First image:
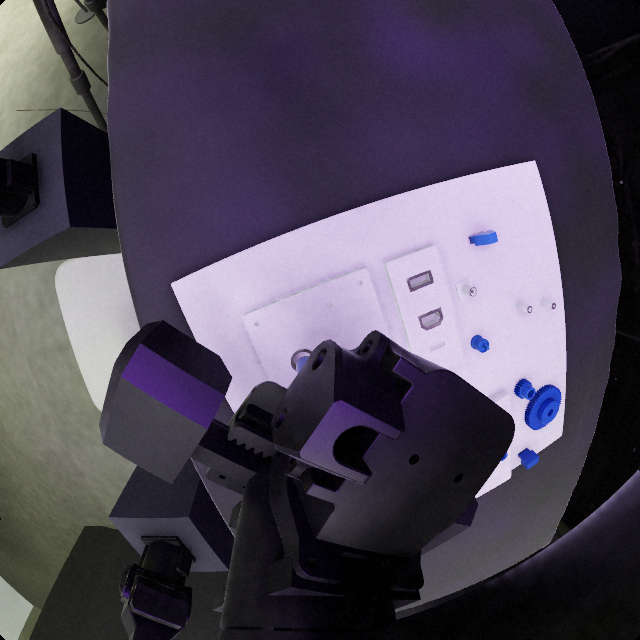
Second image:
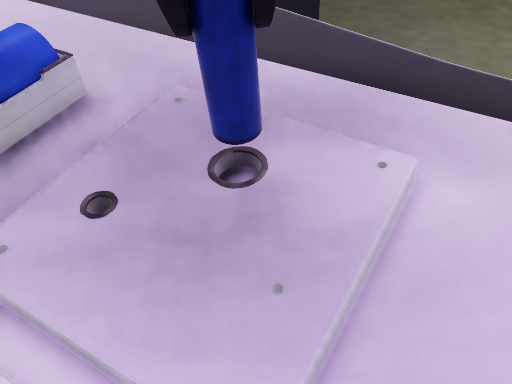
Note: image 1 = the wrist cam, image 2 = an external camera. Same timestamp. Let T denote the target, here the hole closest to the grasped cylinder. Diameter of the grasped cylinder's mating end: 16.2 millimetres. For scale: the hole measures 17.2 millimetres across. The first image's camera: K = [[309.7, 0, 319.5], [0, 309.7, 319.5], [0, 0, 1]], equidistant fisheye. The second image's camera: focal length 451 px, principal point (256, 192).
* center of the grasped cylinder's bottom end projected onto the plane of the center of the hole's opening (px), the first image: (304, 356)
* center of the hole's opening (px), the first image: (303, 361)
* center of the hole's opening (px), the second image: (237, 165)
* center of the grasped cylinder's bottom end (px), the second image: (237, 128)

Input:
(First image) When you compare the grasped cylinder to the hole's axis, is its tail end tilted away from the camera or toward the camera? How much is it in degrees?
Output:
2.6° toward

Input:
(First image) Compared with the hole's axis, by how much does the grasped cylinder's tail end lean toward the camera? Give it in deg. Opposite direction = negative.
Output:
2.6

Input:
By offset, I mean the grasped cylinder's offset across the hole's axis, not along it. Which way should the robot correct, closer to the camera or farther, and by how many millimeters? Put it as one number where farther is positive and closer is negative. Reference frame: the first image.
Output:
+4.0 mm
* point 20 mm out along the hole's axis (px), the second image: (232, 120)
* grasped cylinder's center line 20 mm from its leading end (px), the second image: (230, 76)
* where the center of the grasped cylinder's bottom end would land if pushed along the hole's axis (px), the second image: (242, 173)
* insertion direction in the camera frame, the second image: [0.06, 0.69, 0.72]
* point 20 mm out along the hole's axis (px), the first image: (305, 370)
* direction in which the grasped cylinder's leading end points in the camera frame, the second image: [0.07, 0.64, 0.76]

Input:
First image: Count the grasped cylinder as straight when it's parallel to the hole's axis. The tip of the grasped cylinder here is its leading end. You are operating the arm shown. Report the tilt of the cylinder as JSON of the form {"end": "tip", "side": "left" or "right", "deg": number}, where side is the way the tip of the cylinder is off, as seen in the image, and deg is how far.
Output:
{"end": "tip", "side": "left", "deg": 3.1}

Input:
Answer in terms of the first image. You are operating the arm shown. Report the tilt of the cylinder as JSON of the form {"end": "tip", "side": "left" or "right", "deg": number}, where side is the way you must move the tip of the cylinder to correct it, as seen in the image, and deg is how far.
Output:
{"end": "tip", "side": "right", "deg": 3.1}
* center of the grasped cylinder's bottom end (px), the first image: (306, 365)
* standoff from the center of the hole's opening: 19.7 mm
